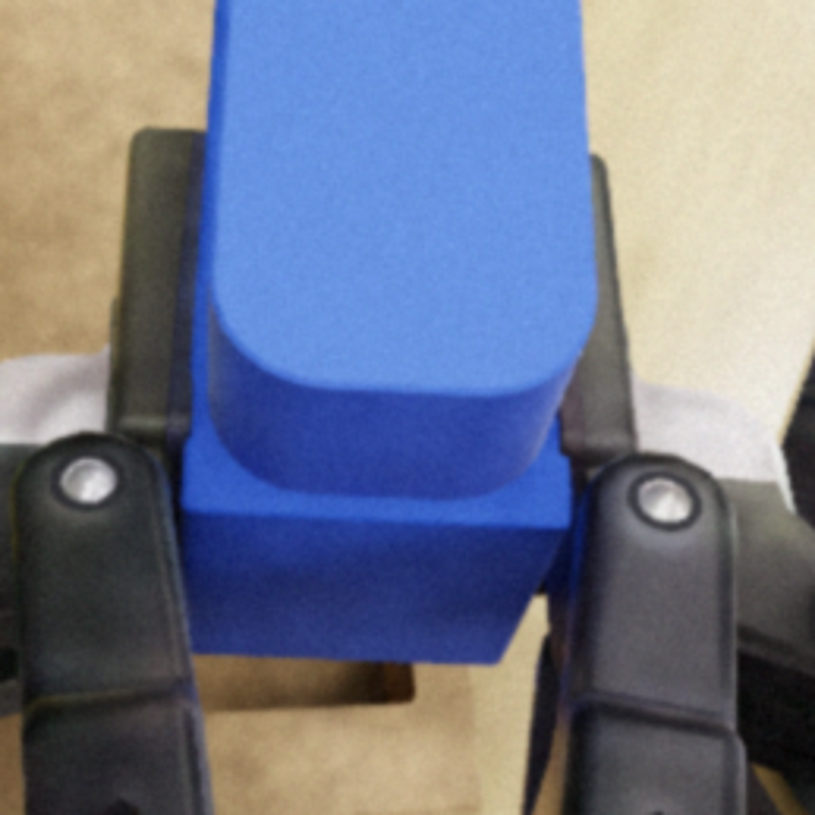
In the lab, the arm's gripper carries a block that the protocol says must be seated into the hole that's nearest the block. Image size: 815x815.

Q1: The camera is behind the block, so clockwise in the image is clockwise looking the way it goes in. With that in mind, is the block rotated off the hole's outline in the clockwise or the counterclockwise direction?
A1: It's rotated off in the clockwise direction.
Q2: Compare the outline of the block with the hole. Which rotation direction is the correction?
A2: Counterclockwise
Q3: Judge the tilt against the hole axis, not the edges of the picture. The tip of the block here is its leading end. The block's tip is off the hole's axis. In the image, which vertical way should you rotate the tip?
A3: Up
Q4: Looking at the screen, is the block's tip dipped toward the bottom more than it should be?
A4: Yes
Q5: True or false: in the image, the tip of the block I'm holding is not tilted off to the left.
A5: True
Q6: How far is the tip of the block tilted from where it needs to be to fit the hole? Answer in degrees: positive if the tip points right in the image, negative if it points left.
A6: +14°
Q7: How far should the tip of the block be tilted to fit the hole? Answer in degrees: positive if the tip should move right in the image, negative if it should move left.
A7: -14°
